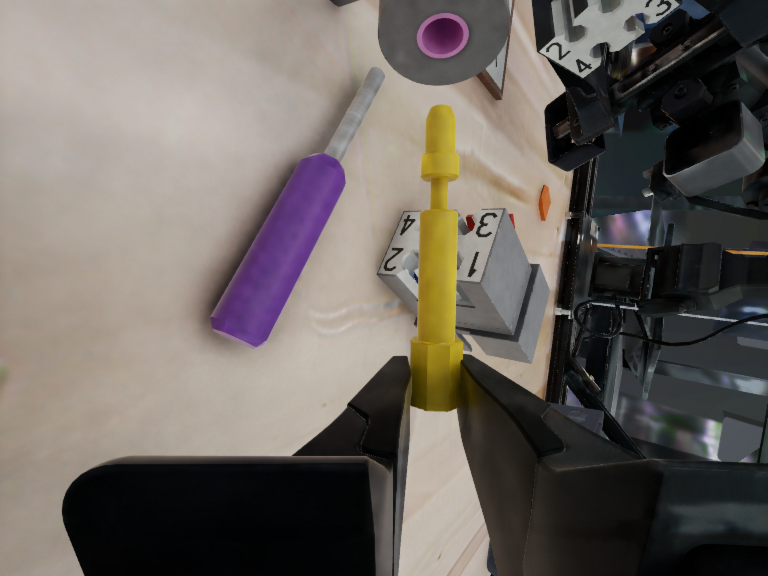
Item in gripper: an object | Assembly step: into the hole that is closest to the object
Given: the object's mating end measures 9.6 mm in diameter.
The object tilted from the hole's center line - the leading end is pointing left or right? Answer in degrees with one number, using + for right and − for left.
1
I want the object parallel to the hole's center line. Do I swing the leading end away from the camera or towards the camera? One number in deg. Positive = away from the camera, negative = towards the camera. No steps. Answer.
20
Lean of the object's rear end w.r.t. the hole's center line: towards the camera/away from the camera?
away
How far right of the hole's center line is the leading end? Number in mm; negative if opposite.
-0.4
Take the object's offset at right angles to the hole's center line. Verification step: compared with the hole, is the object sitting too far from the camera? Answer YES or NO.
YES
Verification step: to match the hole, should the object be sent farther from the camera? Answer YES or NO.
NO
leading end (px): [441, 107]
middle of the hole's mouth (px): [442, 37]
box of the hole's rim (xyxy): [421, 17, 463, 54]
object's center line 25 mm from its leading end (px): [438, 209]
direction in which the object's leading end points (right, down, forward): [0.01, -1.00, -0.05]
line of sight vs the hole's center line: 42°
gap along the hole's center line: 20.6 mm
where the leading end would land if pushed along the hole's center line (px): [440, 42]
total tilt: 20°
